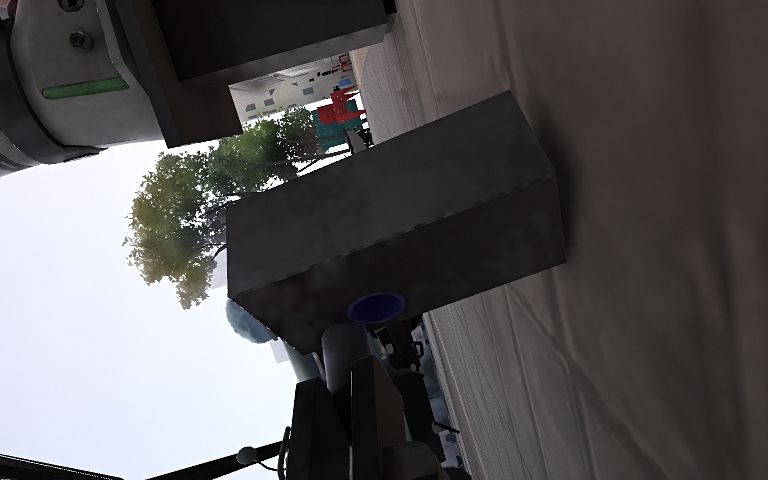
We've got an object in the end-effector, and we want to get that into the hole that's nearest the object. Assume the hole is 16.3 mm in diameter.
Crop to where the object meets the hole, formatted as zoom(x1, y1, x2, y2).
zoom(250, 250, 430, 430)
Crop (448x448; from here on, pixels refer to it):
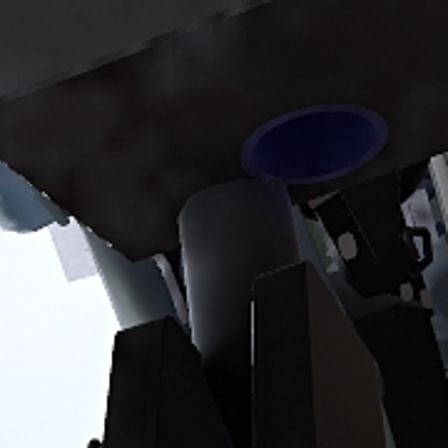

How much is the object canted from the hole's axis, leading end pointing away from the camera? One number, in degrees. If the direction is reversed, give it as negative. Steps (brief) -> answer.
Leading end at (234, 197)
10 mm back along its center line: (245, 268)
If it were straight, that would be at (246, 267)
The difference has a component of 0.0 px away from the camera
At about 3.49 px/mm, that's 0.0 / 3.49 = 0.0 mm
Its tail end leans asin(0.0 / 10) = 0° that way
=> 0

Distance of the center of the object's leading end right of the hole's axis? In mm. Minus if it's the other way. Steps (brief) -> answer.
Leading end at (234, 197), hole at (314, 146)
Gap along the axis ≈ 3.3 mm
Pushed straight in, it lands at (230, 175)
Its miss has a component of 88.5 px left
Scale that way ≈ 7.7 px/mm
Offset = 88.5 / 7.7 = 11.5 mm
=> -11.5

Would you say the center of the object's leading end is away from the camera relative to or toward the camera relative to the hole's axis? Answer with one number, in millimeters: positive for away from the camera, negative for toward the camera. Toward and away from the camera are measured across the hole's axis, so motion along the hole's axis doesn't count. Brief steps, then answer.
Leading end at (234, 197), hole at (314, 146)
Gap along the axis ≈ 3.3 mm
Pushed straight in, it lands at (230, 175)
Its miss has a component of 11.6 px away from the camera
Scale that way ≈ 3.81 px/mm
Offset = 11.6 / 3.81 = 3.0 mm
=> +3.0
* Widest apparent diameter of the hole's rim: 125 px
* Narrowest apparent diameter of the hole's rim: 62 px
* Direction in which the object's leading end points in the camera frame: [-0.18, -0.78, 0.60]
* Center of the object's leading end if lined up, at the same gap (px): (319, 168)
